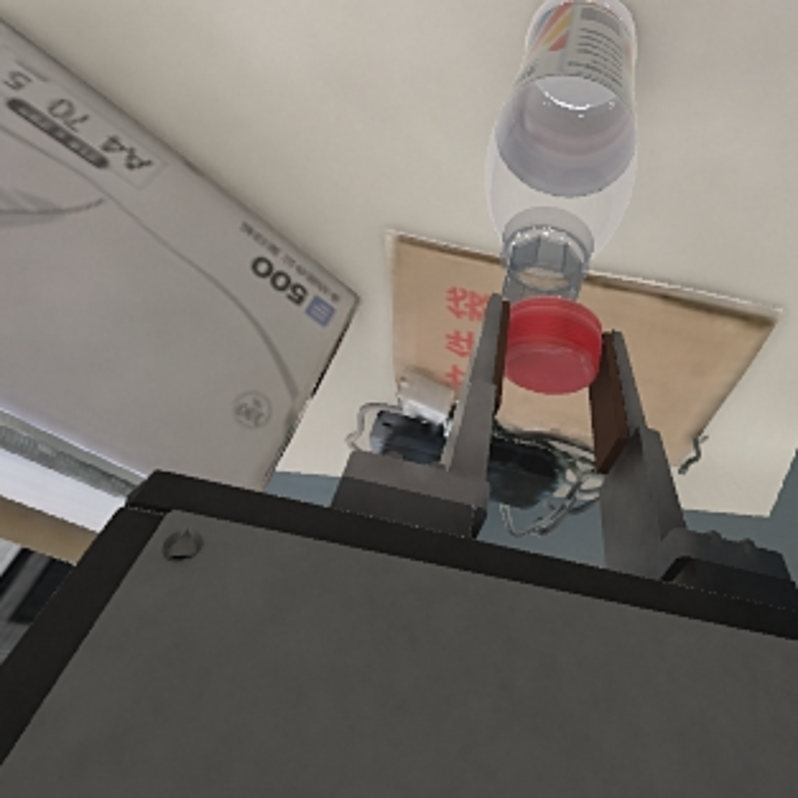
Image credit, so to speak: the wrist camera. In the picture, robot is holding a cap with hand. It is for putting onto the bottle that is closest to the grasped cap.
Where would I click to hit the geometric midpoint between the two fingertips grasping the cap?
(549, 333)
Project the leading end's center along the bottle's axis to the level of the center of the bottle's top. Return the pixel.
(556, 300)
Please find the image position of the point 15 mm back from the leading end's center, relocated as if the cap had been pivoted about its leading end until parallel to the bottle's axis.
(548, 361)
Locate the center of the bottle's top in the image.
(539, 292)
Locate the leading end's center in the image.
(553, 324)
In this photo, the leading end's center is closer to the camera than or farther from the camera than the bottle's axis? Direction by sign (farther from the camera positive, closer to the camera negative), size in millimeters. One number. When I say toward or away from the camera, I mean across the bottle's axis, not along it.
2
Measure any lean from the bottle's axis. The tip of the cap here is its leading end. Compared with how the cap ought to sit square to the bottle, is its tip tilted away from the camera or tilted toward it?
Toward it
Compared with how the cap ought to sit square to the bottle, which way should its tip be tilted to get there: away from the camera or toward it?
Away from the camera
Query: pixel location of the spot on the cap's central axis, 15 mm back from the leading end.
(547, 364)
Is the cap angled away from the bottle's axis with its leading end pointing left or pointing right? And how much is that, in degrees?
Right, 1°
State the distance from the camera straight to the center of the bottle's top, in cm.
19.3 cm
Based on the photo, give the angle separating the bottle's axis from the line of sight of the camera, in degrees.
46°
